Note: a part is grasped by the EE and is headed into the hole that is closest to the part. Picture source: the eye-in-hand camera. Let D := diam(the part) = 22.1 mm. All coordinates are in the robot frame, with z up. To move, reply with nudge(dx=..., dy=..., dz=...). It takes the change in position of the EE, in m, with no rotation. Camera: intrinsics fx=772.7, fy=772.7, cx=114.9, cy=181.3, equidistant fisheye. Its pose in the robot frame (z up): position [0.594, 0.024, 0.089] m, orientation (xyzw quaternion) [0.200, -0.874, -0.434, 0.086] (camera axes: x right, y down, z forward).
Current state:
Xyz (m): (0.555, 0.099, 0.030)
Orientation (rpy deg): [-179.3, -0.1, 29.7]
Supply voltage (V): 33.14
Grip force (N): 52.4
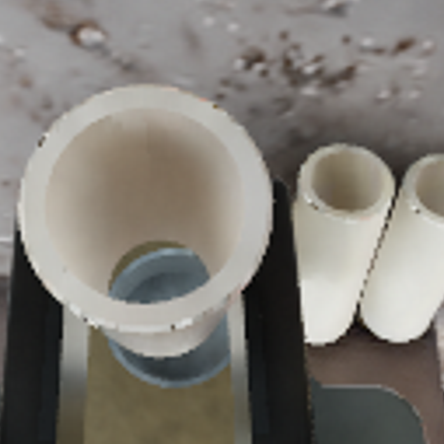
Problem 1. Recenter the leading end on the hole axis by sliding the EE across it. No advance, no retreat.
nudge(dx=-0.002, dy=-0.001, dz=-0.001)
